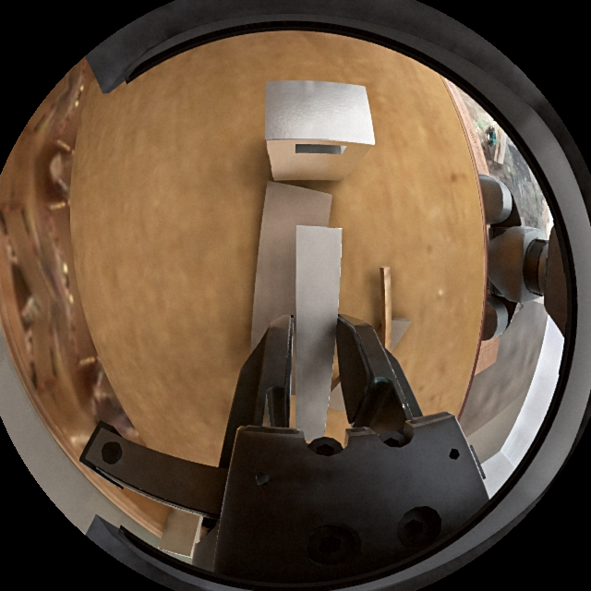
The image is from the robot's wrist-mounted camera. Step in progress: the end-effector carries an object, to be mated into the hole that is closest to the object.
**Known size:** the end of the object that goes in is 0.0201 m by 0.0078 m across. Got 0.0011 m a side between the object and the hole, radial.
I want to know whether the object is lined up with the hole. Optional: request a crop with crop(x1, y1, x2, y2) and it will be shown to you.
crop(150, 110, 440, 400)
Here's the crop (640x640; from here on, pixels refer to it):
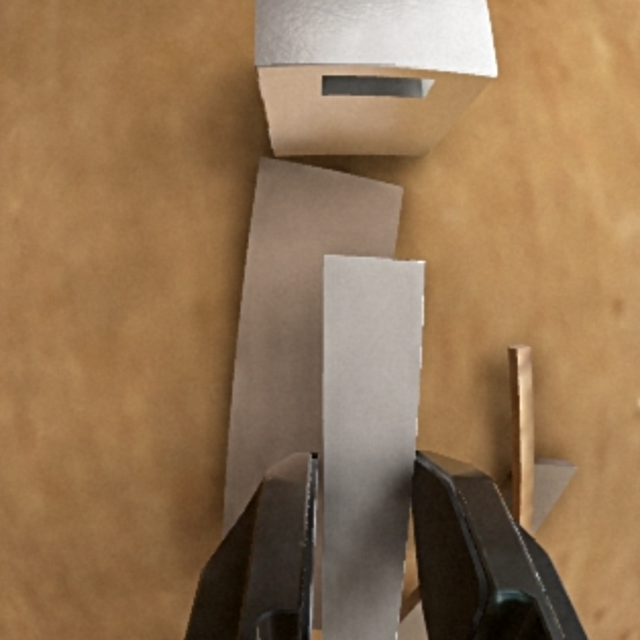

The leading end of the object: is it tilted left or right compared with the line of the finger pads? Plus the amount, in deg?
1° right

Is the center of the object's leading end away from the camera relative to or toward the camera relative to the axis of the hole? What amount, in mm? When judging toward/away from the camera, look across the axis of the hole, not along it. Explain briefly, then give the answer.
Leading end at (375, 257), hole at (376, 86)
Gap along the axis ≈ 36.4 mm
Pushed straight in, it lands at (367, 94)
Its miss has a component of 8.1 px away from the camera
Scale that way ≈ 1.9 px/mm
Offset = 8.1 / 1.9 = 4.3 mm
=> 4.3 mm away

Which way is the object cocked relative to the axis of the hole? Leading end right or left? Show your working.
Leading end at (375, 257)
50 mm back along its center line: (365, 489)
If it were straight, that would be at (377, 490)
The difference has a component of 12.7 px left
At about 4.5 px/mm, that's 12.7 / 4.5 = 2.8 mm
Its back end leans asin(2.8 / 50) = 3° that way, so its leading end points right
=> right

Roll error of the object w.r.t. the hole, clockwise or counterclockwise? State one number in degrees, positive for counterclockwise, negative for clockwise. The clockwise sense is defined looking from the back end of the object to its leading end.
11

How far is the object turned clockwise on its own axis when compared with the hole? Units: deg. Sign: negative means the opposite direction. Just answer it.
-11

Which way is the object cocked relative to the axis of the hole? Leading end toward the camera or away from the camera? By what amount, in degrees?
1° toward

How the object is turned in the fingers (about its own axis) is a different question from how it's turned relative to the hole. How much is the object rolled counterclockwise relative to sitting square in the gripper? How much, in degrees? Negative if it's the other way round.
8

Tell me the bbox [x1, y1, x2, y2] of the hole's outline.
[320, 75, 435, 98]

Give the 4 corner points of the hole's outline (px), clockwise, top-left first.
(322, 75), (435, 79), (423, 98), (320, 95)

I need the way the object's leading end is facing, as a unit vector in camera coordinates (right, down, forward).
[0.02, -0.97, -0.23]

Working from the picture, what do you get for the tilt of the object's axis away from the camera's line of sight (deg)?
85

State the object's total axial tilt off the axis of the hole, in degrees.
3
